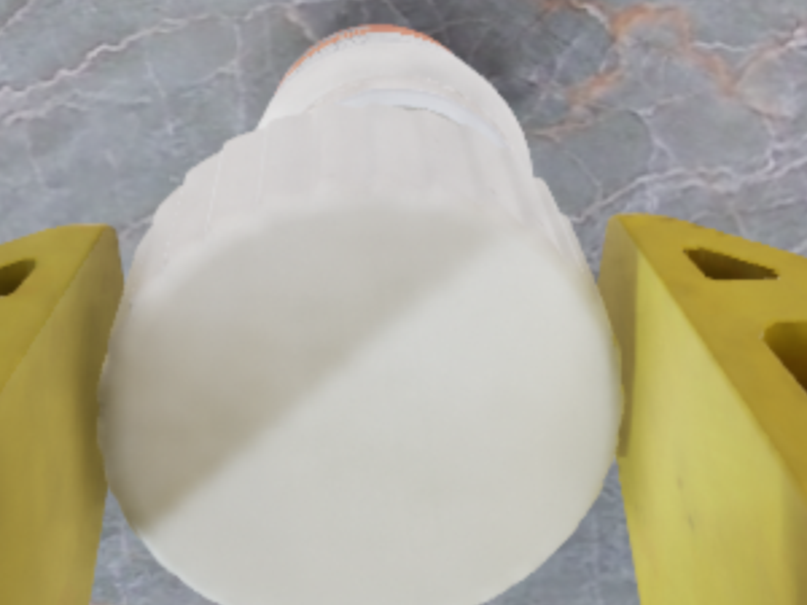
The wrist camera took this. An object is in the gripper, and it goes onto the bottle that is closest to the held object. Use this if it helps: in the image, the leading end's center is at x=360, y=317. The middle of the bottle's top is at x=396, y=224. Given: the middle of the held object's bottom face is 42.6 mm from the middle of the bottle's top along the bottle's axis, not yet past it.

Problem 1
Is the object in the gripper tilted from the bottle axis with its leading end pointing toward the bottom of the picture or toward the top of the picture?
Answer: up

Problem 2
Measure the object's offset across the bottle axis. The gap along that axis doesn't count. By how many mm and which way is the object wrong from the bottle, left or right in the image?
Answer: 5.0 mm left

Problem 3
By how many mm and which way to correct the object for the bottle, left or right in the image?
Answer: 5.0 mm right

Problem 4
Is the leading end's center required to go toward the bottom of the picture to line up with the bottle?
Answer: yes

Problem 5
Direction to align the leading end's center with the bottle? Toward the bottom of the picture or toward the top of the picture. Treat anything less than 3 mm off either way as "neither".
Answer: neither
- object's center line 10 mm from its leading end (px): x=363, y=387
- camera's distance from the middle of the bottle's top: 14.5 cm
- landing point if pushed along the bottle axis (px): x=358, y=212
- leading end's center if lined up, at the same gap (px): x=415, y=335
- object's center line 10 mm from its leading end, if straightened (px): x=360, y=357
